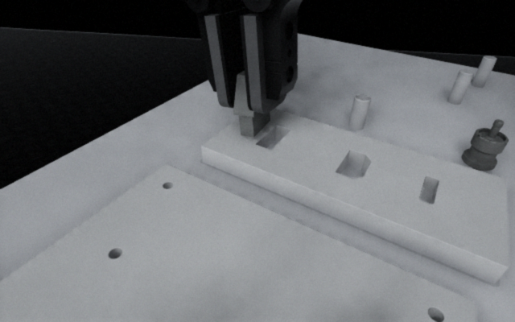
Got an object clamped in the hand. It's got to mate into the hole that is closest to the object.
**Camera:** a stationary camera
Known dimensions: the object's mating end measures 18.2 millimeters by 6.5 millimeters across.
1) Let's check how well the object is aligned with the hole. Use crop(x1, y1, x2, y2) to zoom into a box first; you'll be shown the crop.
crop(220, 60, 330, 170)
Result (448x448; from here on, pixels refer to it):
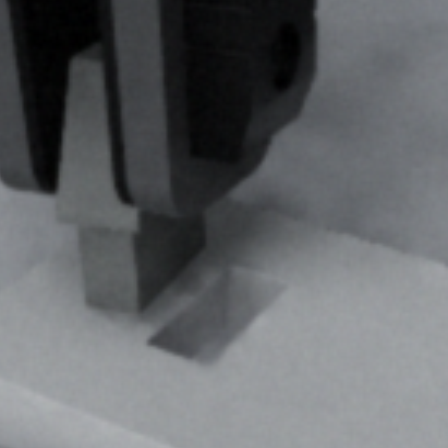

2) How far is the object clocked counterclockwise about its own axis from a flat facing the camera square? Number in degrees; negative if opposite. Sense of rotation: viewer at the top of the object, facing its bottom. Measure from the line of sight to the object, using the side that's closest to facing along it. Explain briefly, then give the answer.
Across its bottom, its midline runs from (122, 271) to (174, 278)
Square to the camera, that would run from (119, 277) to (177, 272)
So it's rolled about 27° clockwise
Answer: -27

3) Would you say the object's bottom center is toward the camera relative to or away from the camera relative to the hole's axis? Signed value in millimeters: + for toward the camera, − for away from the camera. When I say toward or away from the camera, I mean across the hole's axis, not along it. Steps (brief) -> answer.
Bottom at (148, 275), hole at (220, 311)
Gap along the axis ≈ 1.6 mm
Pushed straight in, it lands at (147, 287)
Its miss has a component of 20.3 px away from the camera
Scale that way ≈ 4.78 px/mm
Offset = 20.3 / 4.78 = 4.2 mm
Answer: -4.2

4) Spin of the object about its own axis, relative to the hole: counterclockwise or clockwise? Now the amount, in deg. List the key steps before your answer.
Across its bottom, its midline runs from (122, 271) to (174, 278)
Matched to the hole, that would run from (123, 270) to (173, 280)
So it's rolled about 6° counterclockwise
Answer: Counterclockwise, 6°

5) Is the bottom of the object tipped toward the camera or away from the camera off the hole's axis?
Toward

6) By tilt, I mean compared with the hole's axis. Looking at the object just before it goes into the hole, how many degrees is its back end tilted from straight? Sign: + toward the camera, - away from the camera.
-5°

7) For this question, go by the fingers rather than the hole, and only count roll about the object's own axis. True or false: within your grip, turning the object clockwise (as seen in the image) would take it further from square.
False

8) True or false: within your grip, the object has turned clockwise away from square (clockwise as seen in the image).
False

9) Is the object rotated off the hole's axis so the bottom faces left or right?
Right
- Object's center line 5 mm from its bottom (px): (144, 234)
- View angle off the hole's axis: 58°
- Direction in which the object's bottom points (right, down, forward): [0.07, 0.85, 0.52]
